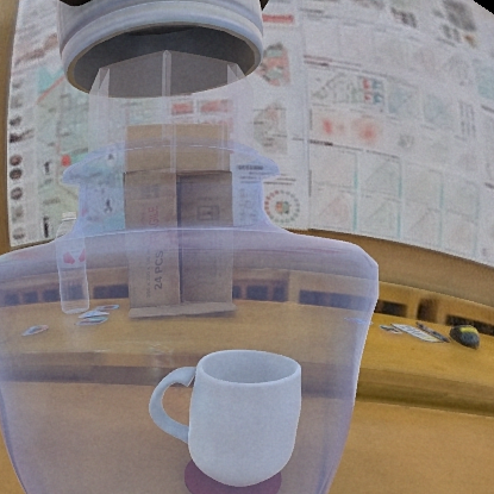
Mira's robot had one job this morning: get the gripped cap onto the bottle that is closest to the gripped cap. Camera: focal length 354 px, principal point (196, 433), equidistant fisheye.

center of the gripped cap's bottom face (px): (164, 66)
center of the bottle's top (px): (170, 85)
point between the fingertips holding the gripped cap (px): (163, 34)
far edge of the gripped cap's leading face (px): (164, 97)
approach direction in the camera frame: [0.00, 0.85, 0.52]
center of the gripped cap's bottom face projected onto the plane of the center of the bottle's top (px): (163, 78)
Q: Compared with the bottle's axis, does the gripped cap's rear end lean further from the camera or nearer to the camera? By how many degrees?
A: nearer, 1°
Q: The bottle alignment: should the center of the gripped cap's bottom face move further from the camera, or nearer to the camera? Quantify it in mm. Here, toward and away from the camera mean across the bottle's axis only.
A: further, 3.1 mm
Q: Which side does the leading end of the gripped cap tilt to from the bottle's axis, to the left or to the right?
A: right
